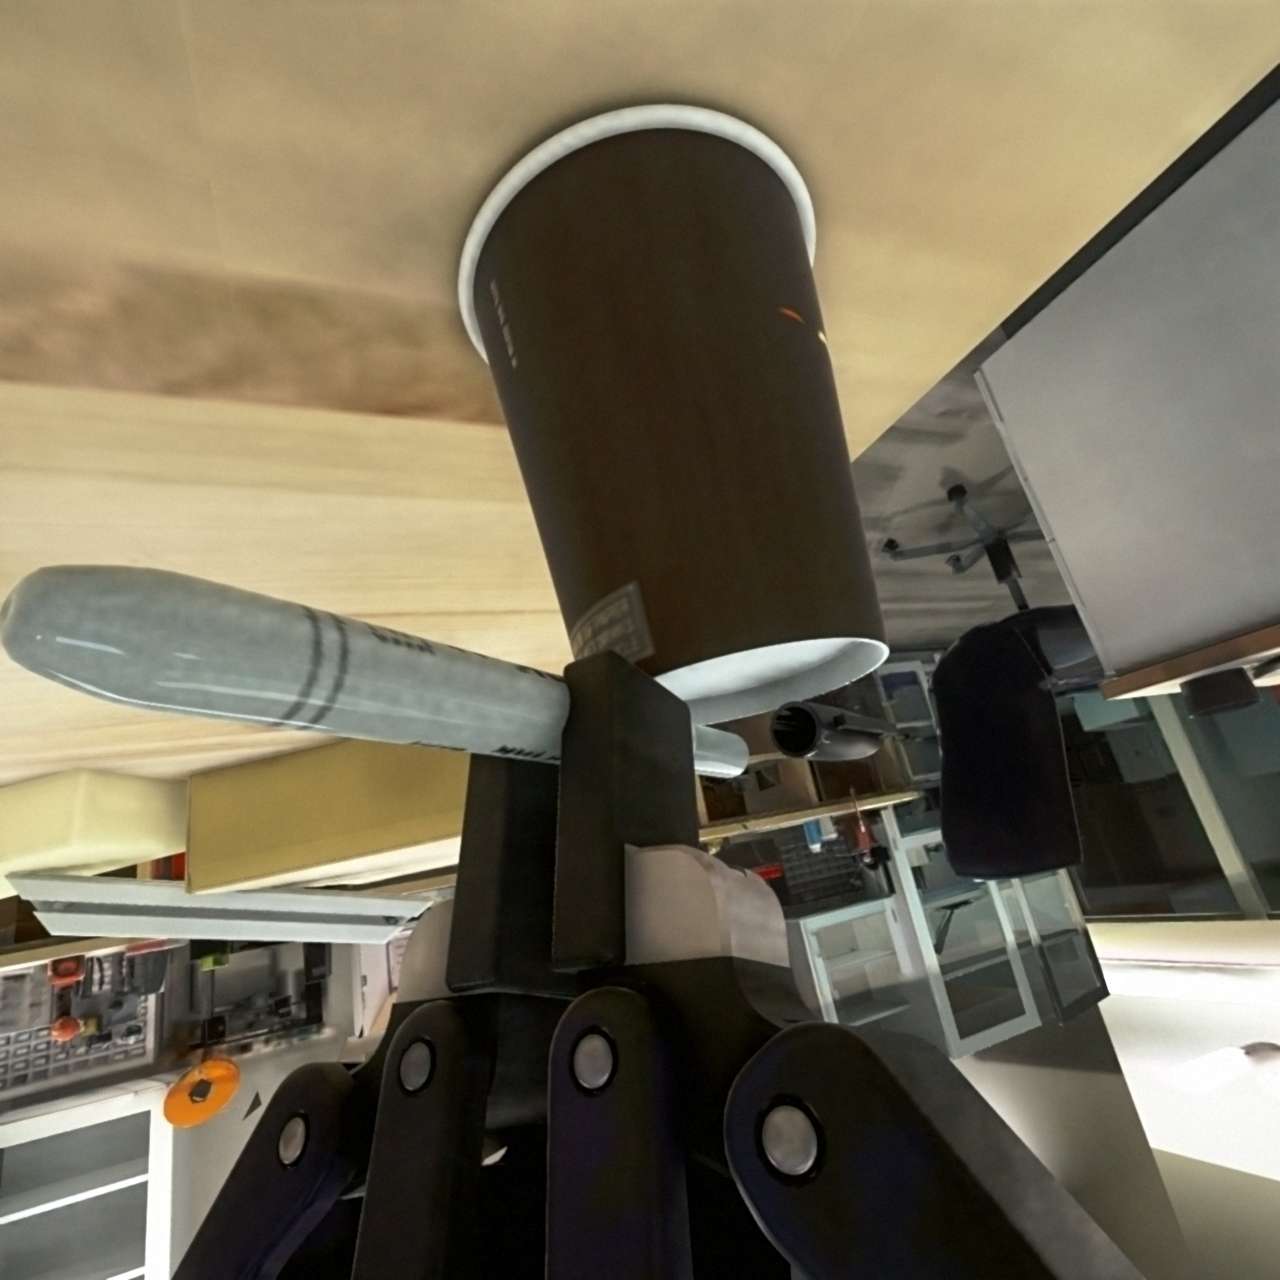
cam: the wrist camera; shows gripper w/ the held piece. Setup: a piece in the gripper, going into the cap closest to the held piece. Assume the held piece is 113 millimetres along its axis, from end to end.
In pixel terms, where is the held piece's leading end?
[728, 755]

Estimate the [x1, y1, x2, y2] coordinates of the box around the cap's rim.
[773, 706, 816, 752]

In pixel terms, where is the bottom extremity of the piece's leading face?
[726, 777]

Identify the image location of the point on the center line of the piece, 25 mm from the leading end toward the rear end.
[668, 743]

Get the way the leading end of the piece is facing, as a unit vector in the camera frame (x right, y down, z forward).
[0.52, 0.22, 0.82]

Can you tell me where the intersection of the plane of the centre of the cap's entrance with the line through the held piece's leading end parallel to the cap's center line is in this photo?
[775, 757]

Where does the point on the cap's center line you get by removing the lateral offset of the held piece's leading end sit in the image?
[749, 723]

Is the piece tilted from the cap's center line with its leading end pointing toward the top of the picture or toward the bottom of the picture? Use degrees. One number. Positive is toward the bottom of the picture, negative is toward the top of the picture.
4

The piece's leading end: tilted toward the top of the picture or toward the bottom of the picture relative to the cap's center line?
down

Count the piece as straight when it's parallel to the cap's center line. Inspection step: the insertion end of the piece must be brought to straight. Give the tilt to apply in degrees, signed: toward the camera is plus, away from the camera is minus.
6°

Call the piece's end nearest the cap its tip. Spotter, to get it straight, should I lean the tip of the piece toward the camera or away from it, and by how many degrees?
Toward the camera, 6°

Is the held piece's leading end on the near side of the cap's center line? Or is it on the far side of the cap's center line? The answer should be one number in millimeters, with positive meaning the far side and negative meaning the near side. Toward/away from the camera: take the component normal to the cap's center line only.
4.3
